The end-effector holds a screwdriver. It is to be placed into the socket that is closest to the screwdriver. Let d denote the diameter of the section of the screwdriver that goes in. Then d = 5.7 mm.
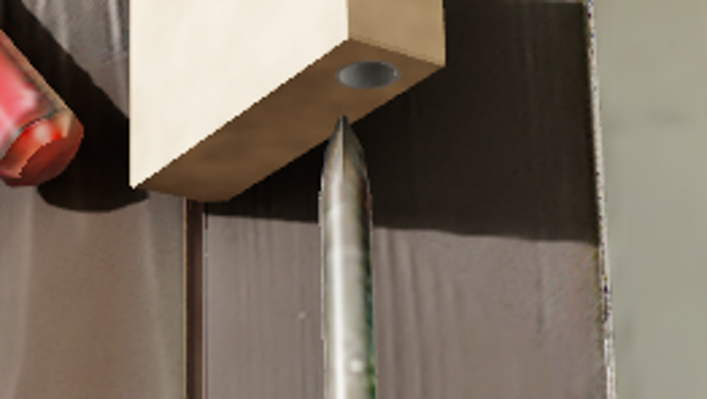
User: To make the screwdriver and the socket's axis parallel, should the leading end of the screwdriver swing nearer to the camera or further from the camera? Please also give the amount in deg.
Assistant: nearer, 4 deg
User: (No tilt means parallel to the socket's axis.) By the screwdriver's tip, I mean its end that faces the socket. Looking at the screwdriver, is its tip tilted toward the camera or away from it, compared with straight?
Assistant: away
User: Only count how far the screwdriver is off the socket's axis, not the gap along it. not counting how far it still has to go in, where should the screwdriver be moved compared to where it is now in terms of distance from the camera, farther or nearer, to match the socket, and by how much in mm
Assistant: farther, 2 mm
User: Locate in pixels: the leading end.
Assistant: x=342, y=116
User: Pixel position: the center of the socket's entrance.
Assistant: x=367, y=75
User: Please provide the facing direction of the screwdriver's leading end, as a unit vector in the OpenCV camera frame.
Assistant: [-0.03, -0.95, 0.30]
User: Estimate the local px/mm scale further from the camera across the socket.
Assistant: 3.8
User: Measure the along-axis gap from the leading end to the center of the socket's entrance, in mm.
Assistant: 6 mm
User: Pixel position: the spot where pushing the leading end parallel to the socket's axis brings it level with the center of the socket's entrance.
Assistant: x=341, y=69
